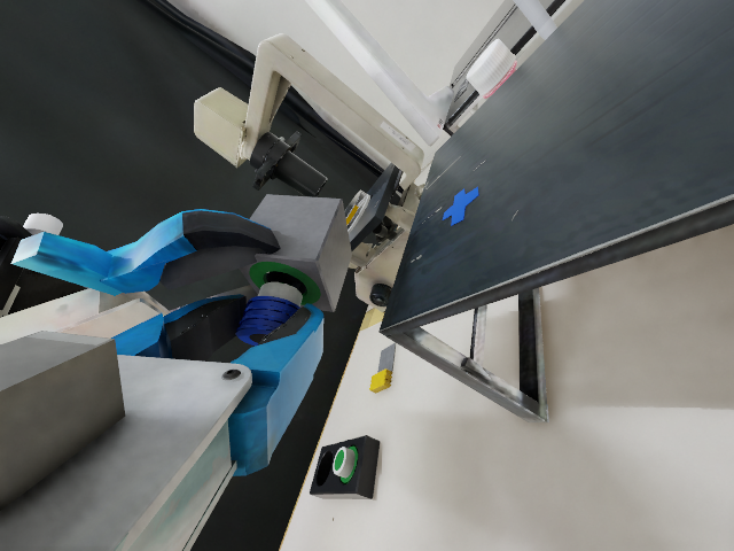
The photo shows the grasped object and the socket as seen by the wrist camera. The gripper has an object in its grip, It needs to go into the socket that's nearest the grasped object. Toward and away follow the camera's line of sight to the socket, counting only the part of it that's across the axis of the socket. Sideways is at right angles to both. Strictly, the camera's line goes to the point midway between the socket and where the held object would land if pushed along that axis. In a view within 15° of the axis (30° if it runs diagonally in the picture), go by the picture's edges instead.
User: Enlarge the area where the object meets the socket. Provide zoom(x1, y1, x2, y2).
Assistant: zoom(230, 230, 350, 350)
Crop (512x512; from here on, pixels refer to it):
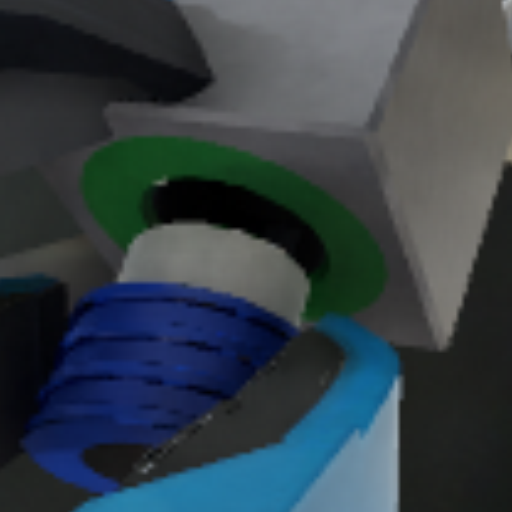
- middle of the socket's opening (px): [235, 236]
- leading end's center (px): [222, 267]
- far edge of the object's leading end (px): [206, 302]
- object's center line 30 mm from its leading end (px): [174, 419]
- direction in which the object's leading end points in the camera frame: [0.08, -0.82, 0.57]
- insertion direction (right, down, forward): [0.18, -0.79, 0.59]
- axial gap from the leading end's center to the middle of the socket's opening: 7.1 mm
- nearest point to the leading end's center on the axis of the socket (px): [221, 267]
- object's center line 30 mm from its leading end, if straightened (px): [154, 414]
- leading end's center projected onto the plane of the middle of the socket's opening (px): [236, 236]
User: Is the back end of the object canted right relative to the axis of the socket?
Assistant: yes
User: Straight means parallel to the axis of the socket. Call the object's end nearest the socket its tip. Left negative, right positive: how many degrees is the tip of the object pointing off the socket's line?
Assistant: -6°
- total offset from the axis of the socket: 0.2 mm
